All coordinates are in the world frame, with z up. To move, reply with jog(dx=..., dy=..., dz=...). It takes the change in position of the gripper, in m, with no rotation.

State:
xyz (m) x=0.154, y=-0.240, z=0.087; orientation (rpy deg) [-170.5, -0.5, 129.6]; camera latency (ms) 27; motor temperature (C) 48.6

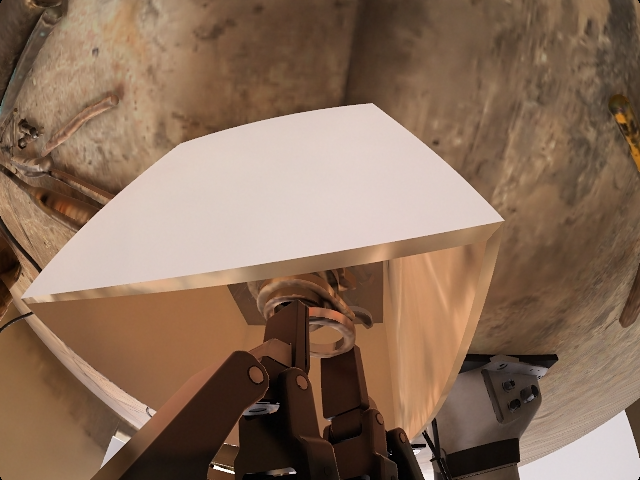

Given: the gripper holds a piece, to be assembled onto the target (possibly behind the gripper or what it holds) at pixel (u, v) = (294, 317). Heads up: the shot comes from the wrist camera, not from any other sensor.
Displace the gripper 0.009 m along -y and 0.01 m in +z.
jog(dx=0.000, dy=-0.009, dz=0.010)

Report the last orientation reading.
[-170.5, -0.5, 129.6]
